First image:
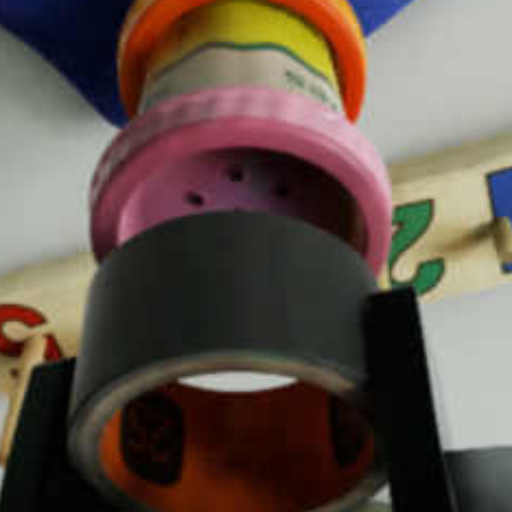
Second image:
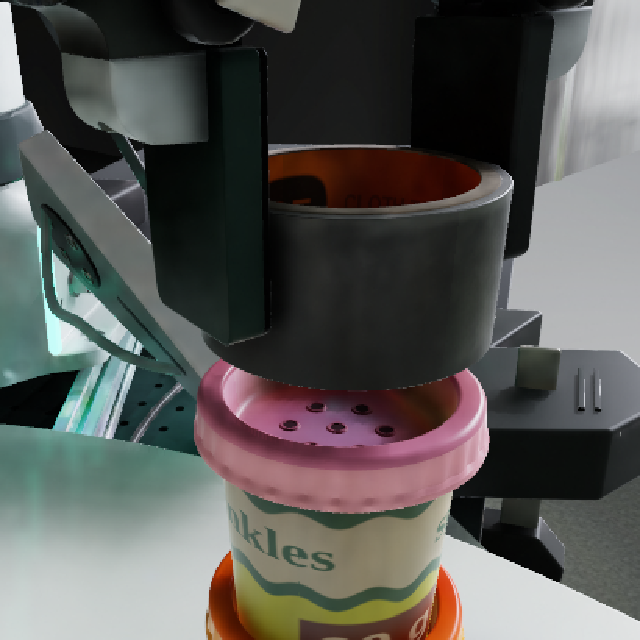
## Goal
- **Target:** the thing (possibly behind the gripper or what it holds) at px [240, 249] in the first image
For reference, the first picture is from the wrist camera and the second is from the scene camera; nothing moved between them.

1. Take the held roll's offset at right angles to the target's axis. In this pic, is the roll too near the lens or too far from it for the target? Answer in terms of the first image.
Too far
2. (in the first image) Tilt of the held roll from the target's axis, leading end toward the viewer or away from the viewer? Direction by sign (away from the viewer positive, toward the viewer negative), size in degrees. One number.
-1
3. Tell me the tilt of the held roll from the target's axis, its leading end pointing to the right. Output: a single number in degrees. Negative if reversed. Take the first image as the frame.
-1
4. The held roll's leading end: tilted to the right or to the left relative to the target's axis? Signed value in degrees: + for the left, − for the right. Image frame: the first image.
1
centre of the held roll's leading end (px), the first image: (237, 318)
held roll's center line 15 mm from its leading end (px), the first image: (237, 394)
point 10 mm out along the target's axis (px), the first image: (240, 292)
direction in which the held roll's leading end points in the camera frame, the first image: [-0.05, -0.72, 0.69]
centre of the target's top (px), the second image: (336, 382)
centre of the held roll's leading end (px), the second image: (342, 327)
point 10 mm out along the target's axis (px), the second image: (337, 330)
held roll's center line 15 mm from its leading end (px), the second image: (345, 240)
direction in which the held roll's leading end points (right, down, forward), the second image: [0.04, 0.90, 0.44]
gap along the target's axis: 12 mm
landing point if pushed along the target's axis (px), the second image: (341, 392)
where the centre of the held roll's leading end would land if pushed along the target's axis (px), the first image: (238, 265)
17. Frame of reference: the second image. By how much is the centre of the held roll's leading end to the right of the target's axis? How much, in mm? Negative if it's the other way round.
1
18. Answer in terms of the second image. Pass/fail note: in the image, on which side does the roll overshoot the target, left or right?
Right
